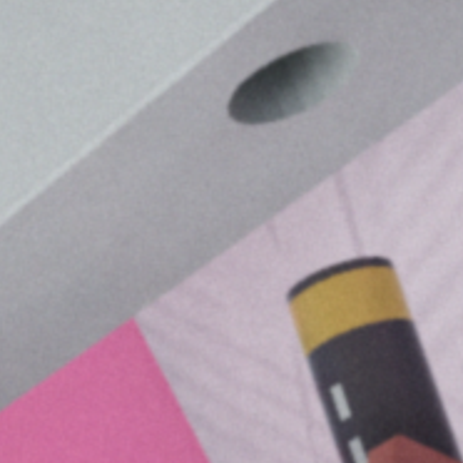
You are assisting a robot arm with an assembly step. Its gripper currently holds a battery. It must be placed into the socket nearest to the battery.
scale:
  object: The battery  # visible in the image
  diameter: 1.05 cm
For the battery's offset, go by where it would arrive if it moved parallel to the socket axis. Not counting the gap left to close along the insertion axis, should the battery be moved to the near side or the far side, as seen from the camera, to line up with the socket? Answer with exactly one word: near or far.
far

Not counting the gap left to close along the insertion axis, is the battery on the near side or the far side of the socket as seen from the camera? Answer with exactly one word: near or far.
near

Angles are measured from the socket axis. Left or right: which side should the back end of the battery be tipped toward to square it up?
Right

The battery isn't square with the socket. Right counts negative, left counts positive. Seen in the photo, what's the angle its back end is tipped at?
5.4°

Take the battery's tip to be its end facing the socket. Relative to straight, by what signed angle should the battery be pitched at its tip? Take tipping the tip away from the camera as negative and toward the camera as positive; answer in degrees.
+3.8°

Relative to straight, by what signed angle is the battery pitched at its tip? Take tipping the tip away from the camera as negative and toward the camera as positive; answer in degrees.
-3.8°

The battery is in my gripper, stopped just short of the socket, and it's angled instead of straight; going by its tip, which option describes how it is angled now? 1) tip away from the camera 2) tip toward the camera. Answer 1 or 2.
1

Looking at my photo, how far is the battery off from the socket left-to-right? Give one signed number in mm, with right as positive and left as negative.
-3.9 mm
